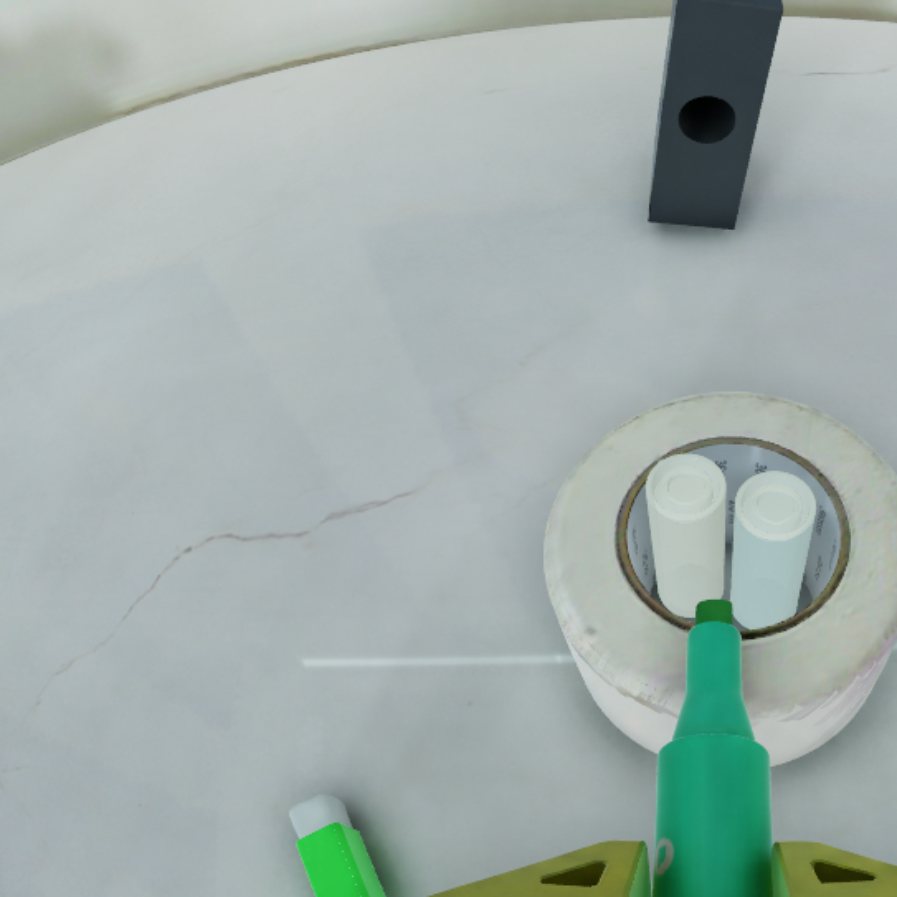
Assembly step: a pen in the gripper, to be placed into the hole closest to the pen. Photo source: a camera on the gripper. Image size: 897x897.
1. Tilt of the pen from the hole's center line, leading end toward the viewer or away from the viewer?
away
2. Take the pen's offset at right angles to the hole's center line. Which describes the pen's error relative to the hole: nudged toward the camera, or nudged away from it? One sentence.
It's nudged toward the camera.
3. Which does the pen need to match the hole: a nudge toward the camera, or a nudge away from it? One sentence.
It needs a nudge away from the camera.
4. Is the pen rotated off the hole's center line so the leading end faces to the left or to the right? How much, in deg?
right, 1°
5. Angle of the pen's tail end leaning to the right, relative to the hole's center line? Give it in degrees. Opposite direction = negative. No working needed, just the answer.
-1
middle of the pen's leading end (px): (714, 600)
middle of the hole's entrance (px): (707, 120)
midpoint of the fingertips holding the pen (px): (713, 862)
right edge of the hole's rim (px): (736, 119)
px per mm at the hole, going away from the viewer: 2.9
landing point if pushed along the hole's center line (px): (706, 87)
